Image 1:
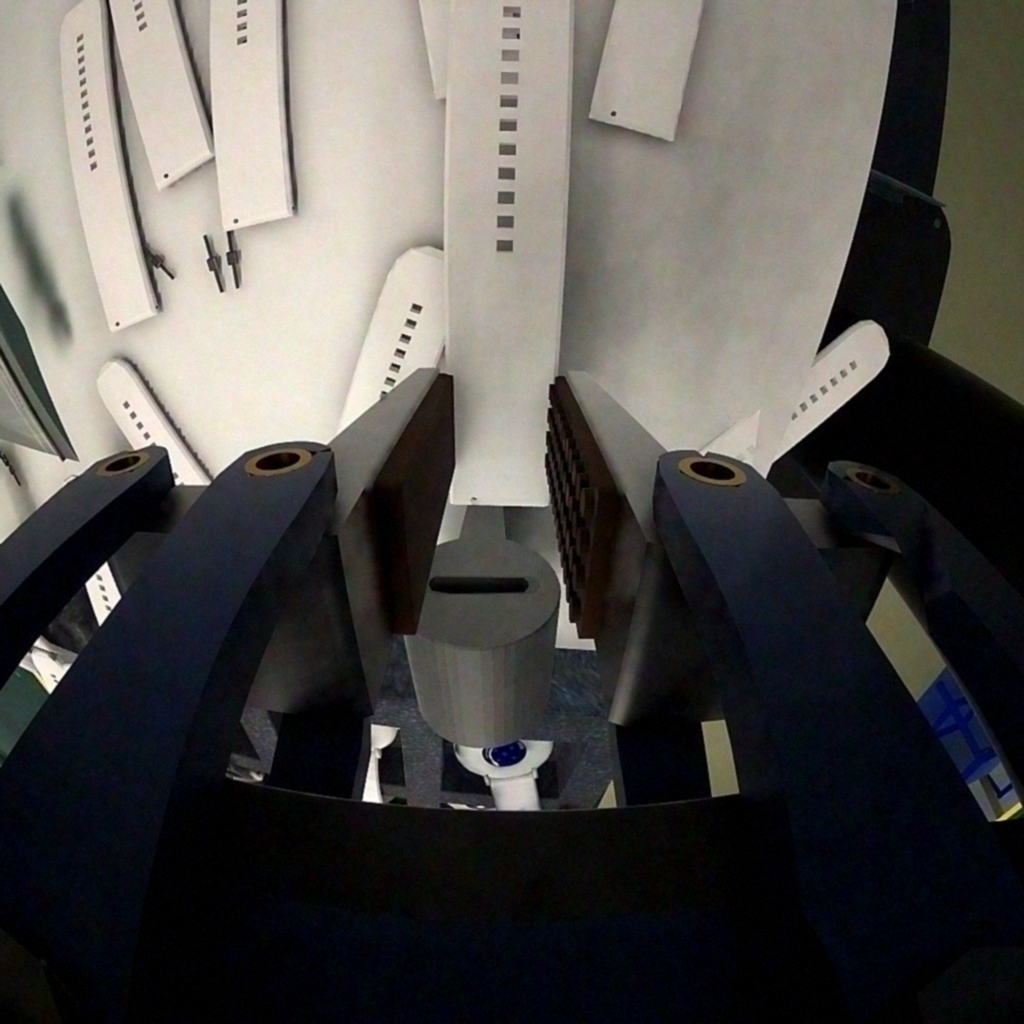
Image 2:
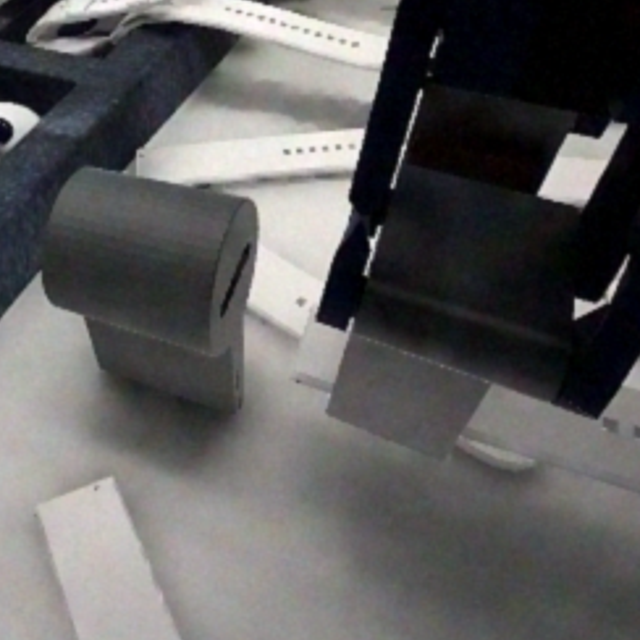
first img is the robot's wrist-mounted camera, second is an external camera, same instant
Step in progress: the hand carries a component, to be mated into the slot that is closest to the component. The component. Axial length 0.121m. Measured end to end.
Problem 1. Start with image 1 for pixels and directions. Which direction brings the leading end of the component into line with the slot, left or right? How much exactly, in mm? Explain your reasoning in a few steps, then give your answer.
Leading end at (499, 503), slot at (478, 585)
Gap along the axis ≈ 15.8 mm
Pushed straight in, it lands at (499, 558)
Its miss has a component of 21.5 px right
Scale that way ≈ 4.29 px/mm
Offset = 21.5 / 4.29 = 5.0 mm
So: left, 5.0 mm
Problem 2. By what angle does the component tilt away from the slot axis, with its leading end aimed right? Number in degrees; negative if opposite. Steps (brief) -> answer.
Leading end at (499, 503)
50 mm back along its center line: (504, 272)
If it were straight, that would be at (499, 272)
The difference has a component of 4.2 px right
At about 5.56 px/mm, that's 4.2 / 5.56 = 0.8 mm
Its tail end leans asin(0.8 / 50) = 1° that way, so its leading end points left
So: -1
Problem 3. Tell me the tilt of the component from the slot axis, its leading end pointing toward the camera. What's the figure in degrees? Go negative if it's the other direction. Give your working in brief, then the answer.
Leading end at (499, 503)
50 mm back along its center line: (504, 272)
If it were straight, that would be at (499, 272)
The difference has a component of 0.1 px toward the camera
At about 0.7 px/mm, that's 0.1 / 0.7 = 0.1 mm
Its tail end leans asin(0.1 / 50) = 0° that way
So: 0
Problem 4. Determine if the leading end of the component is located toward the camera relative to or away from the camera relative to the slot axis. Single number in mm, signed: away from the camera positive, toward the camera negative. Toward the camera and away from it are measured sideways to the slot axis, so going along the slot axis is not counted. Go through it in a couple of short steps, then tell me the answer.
Image 1: leading end at (499, 503), slot at (478, 585)
Image 2: leading end at (301, 339), slot at (236, 277)
Let g be the gap along the axis, d the offset away from image 1's camera, and s the offset to the right in image 1
s ≈ 5.0 mm
In image 1 it looks 18.0 mm out along the axis: 0.73 g + 0.68 d - 0.02 s = 18.0
In image 2 it looks 16.4 mm out along the axis: 0.98 g + 0.17 d - 0.13 s = 16.4
Solving: g = 15.7 mm, d = 9.8 mm
So: 9.8
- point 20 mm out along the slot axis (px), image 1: (475, 512)
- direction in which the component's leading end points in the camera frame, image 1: [-0.03, 0.82, 0.57]
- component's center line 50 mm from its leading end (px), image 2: (575, 419)
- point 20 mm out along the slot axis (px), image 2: (327, 300)
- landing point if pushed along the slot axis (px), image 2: (231, 319)
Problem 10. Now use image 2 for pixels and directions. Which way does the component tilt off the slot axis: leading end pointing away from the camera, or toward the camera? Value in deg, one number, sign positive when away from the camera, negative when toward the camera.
1
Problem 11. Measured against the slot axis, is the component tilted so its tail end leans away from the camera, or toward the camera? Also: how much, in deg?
toward, 1°
